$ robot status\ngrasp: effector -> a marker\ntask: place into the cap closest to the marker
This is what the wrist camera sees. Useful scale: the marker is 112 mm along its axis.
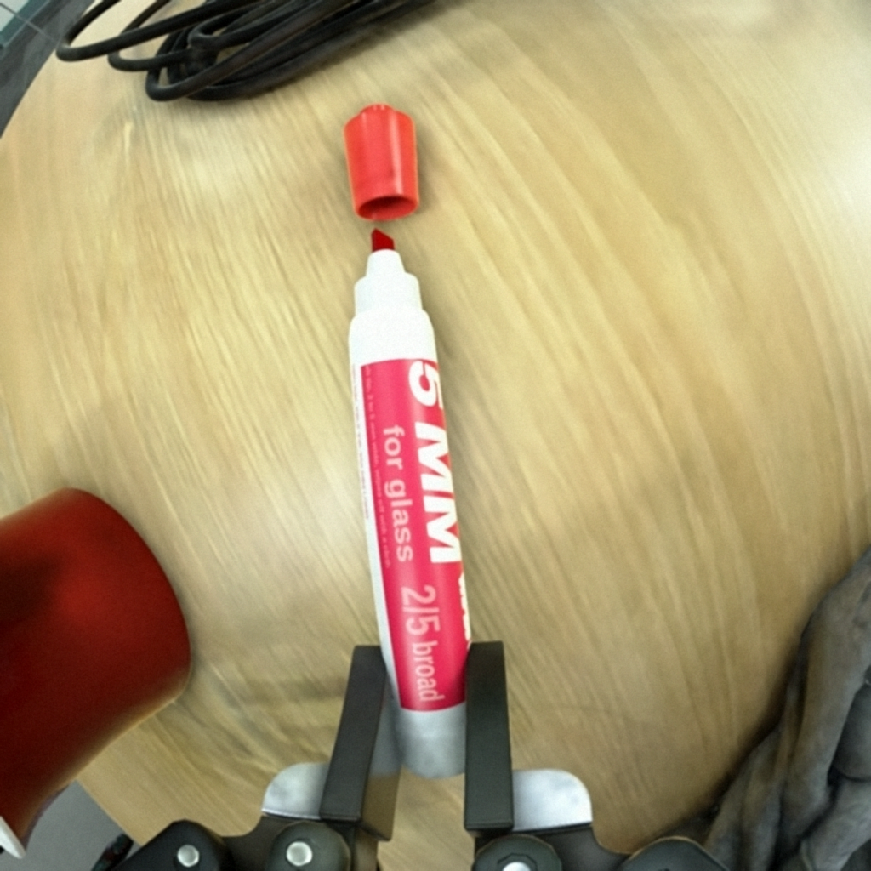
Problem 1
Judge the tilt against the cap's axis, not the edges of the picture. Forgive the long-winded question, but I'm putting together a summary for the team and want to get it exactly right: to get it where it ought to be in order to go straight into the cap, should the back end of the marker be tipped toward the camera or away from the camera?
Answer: Away

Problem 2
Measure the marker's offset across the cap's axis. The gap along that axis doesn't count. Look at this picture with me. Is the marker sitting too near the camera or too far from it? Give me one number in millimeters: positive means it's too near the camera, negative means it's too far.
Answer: +7.7 mm

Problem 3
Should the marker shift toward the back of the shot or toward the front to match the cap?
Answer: Toward the back

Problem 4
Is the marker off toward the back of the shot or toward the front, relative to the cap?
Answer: Toward the front

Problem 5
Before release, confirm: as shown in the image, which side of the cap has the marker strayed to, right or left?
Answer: Left
